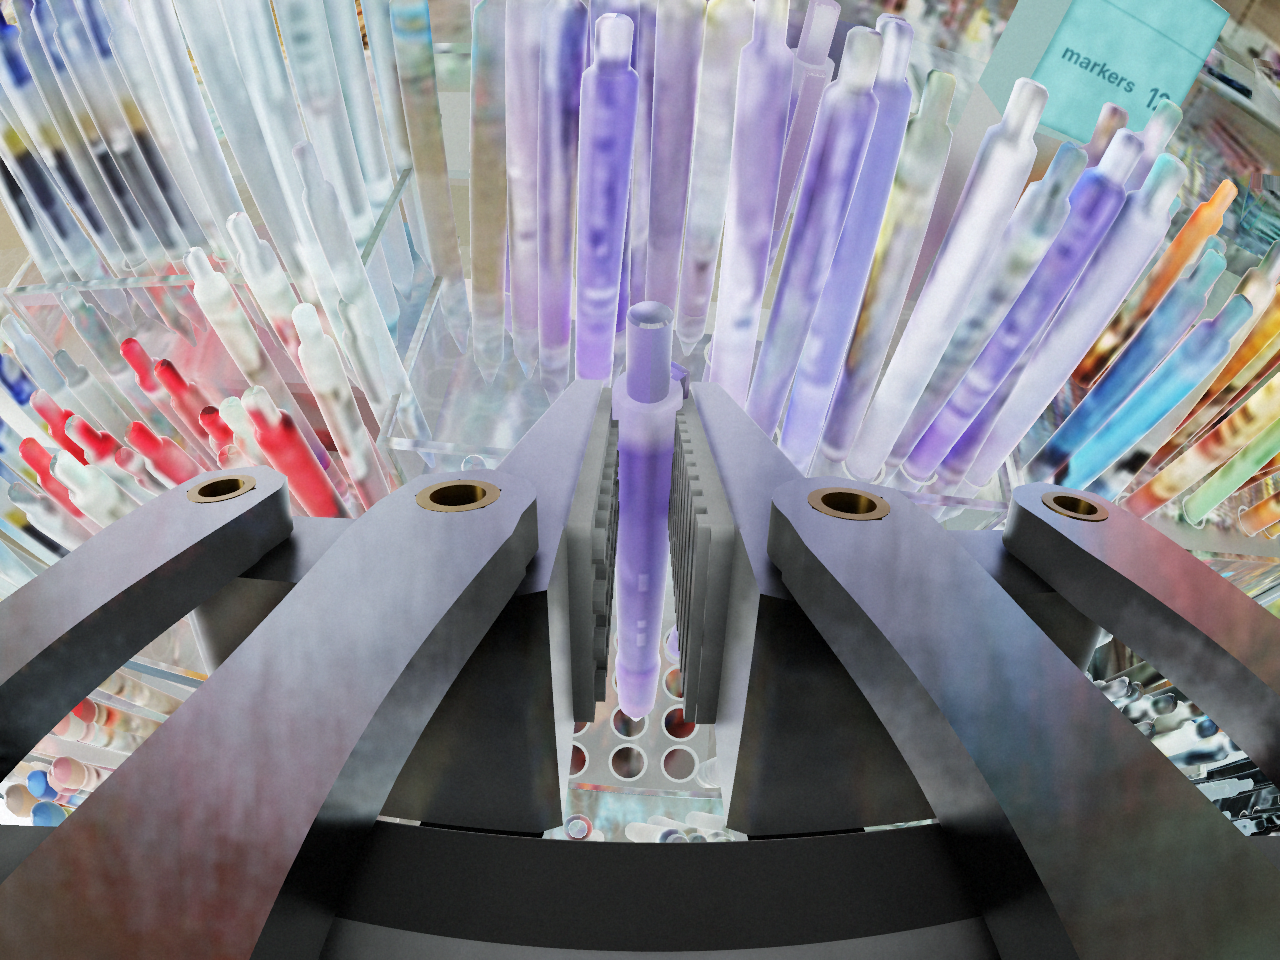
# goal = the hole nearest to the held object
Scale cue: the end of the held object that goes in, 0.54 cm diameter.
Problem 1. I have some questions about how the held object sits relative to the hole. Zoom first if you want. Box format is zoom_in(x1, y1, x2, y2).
zoom_in(600, 680, 700, 780)
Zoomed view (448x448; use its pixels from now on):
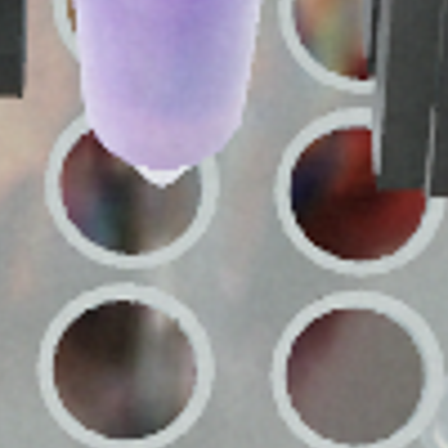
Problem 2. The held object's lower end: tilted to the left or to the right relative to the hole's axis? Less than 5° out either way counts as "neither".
neither
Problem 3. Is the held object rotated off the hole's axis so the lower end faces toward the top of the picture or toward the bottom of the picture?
Down
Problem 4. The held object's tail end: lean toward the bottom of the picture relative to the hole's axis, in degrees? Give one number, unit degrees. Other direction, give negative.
-13
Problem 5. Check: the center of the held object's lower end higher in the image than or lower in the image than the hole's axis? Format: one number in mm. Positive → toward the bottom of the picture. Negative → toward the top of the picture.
3.2
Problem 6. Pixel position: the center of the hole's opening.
(132, 183)
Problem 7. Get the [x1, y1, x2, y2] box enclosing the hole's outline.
[59, 113, 204, 254]
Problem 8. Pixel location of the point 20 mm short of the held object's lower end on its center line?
(164, 72)
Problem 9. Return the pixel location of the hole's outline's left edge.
(58, 182)
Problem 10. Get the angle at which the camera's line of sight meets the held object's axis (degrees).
19°
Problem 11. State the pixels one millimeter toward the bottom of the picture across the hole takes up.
12.3
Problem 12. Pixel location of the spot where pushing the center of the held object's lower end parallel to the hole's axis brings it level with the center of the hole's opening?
(131, 223)
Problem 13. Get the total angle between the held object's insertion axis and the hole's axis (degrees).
13°
